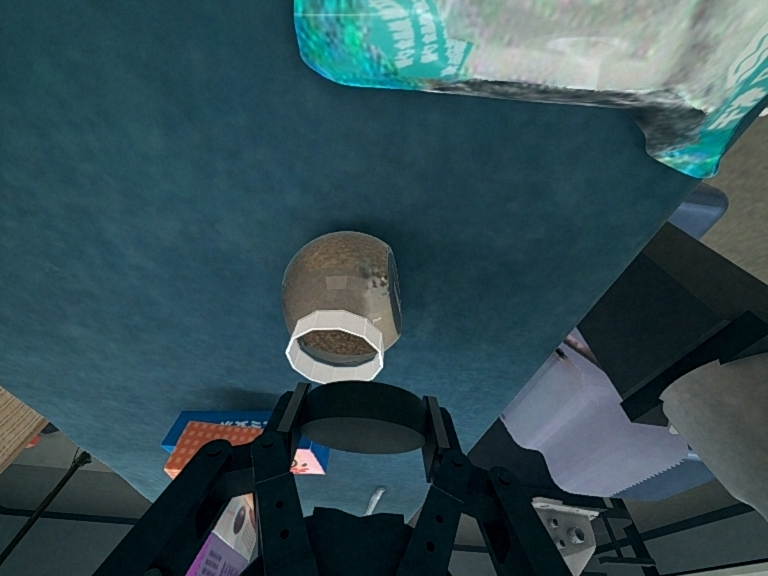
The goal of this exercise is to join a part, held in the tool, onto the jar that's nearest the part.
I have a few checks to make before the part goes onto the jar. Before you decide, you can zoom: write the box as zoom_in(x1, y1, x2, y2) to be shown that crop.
zoom_in(150, 230, 470, 550)
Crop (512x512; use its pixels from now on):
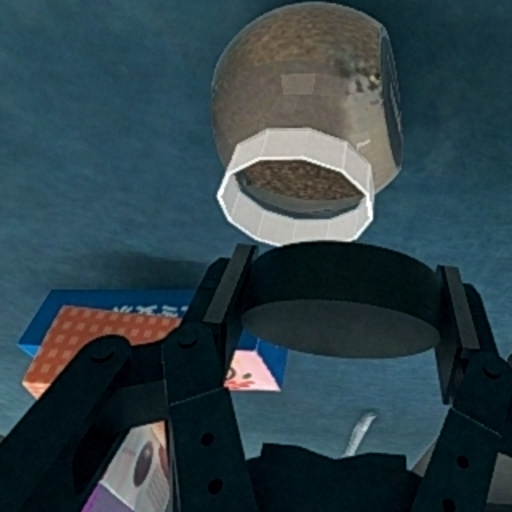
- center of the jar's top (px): [296, 208]
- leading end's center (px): [345, 280]
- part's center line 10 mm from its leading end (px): [342, 311]
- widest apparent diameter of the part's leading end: 189 px
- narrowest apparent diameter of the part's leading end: 69 px
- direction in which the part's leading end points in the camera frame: [0.06, -0.74, 0.67]
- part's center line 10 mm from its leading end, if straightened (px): [343, 309]
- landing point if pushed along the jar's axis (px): [351, 224]

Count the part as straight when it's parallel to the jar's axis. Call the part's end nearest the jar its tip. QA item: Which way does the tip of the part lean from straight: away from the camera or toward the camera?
The tip leans 8.0° toward the camera.

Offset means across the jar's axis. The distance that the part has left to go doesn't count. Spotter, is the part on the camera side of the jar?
No

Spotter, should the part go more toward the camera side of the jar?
Yes
